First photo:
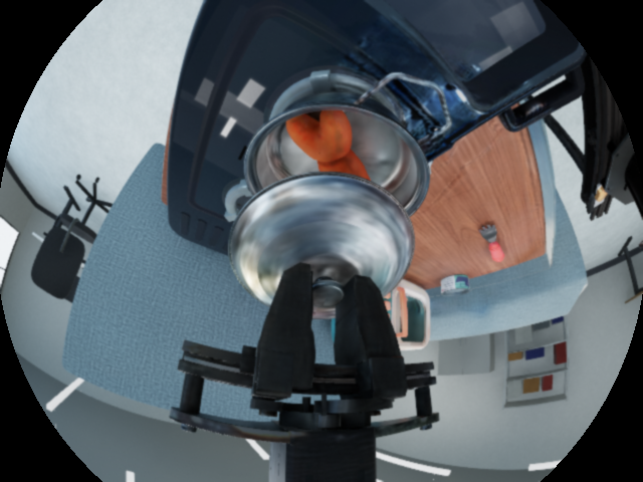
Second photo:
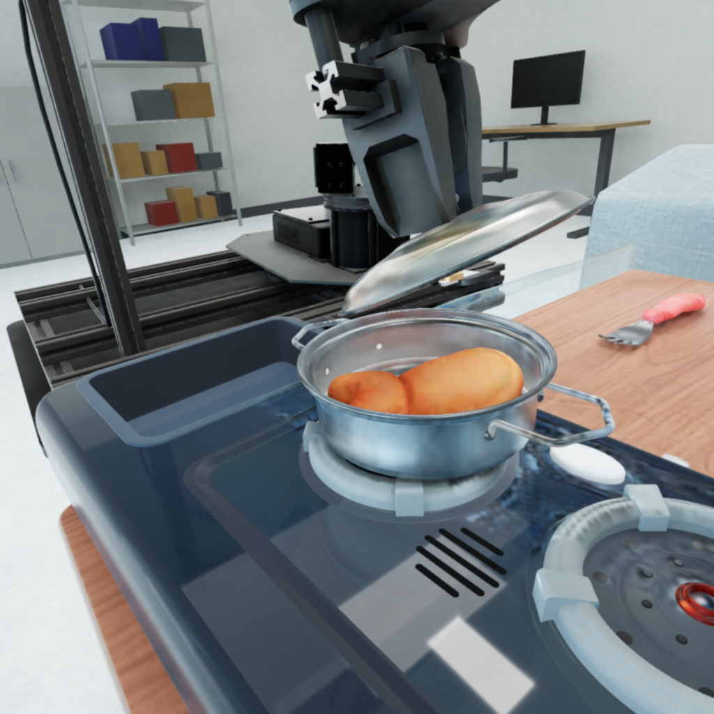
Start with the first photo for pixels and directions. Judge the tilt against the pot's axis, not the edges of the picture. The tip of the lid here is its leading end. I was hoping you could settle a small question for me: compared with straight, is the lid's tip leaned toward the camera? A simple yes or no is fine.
No

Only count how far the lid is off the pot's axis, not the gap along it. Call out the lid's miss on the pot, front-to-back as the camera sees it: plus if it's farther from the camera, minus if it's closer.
+14 mm

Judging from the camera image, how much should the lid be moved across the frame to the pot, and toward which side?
1 mm toward the right

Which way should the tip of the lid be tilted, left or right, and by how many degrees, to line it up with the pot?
Right, 8.0 degrees
